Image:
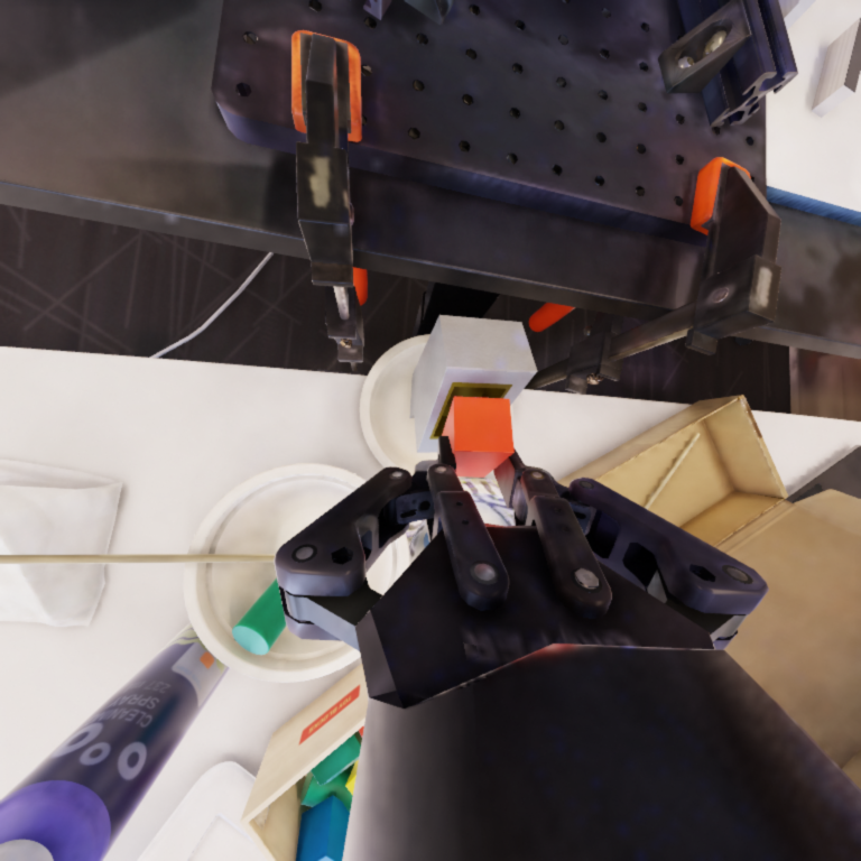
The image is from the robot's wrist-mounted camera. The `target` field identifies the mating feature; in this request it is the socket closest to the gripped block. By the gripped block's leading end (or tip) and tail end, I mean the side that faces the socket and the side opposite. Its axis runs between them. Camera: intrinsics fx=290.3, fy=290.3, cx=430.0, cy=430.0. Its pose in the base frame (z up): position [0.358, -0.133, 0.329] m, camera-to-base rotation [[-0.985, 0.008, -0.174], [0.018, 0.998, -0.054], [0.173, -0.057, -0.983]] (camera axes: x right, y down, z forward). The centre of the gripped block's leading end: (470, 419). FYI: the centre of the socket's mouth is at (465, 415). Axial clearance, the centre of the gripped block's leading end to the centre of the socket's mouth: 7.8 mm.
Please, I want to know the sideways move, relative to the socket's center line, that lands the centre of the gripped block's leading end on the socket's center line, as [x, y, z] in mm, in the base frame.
[-0.2, 3.6, -8.1]
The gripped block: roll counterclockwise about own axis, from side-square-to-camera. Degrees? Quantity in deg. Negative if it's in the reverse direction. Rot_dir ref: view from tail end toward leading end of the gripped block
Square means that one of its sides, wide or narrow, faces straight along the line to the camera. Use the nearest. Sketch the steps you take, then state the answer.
Across its leading end, its midline runs from (446, 418) to (494, 420)
Square to the camera, that would run from (446, 420) to (494, 418)
So it's rolled about 12° clockwise
Final answer: -12
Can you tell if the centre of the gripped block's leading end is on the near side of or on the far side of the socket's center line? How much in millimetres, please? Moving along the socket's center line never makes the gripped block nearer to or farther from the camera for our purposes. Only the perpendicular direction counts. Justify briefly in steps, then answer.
Leading end at (470, 419), socket at (465, 415)
Gap along the axis ≈ 7.8 mm
Pushed straight in, it lands at (468, 408)
Its miss has a component of 6.6 px to the near side
Scale that way ≈ 0.78 px/mm
Offset = 6.6 / 0.78 = 8.5 mm
Final answer: near side, 8.5 mm
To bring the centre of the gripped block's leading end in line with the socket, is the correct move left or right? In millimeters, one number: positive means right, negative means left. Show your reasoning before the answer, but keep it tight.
Leading end at (470, 419), socket at (465, 415)
Gap along the axis ≈ 7.8 mm
Pushed straight in, it lands at (468, 408)
Its miss has a component of 4.5 px right
Scale that way ≈ 1.6 px/mm
Offset = 4.5 / 1.6 = 2.8 mm
Final answer: -2.8
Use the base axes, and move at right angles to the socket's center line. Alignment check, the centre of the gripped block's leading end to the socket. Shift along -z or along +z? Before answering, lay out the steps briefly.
Move right ≈ -2.8 mm, along [-0.94, -0.14, 0.31]
Move to the far side ≈ 8.4 mm, along [-0.34, 0.39, -0.86]
z: -2.8 × 0.31 + 8.4 × -0.86 = -8.1 mm
Final answer: -z
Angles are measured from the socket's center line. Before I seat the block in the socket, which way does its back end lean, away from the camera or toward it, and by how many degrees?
Away from the camera, by 5 degrees.
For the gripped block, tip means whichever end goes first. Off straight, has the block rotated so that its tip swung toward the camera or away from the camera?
Toward the camera
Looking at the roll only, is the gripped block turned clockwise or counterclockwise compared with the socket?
counterclockwise
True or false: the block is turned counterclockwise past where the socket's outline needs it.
True
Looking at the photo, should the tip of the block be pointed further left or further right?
It should be pointed further left.
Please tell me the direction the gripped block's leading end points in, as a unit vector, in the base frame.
[-0.08, -0.95, -0.29]
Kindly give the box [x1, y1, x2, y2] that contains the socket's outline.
[433, 386, 506, 436]
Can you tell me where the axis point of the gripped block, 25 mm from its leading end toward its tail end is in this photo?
(471, 459)
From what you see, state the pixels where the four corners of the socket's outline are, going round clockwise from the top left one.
(454, 386), (506, 388), (473, 436), (433, 436)
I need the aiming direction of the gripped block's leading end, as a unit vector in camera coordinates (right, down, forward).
[0.01, -0.94, 0.35]
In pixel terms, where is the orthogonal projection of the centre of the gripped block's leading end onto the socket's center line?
(467, 426)
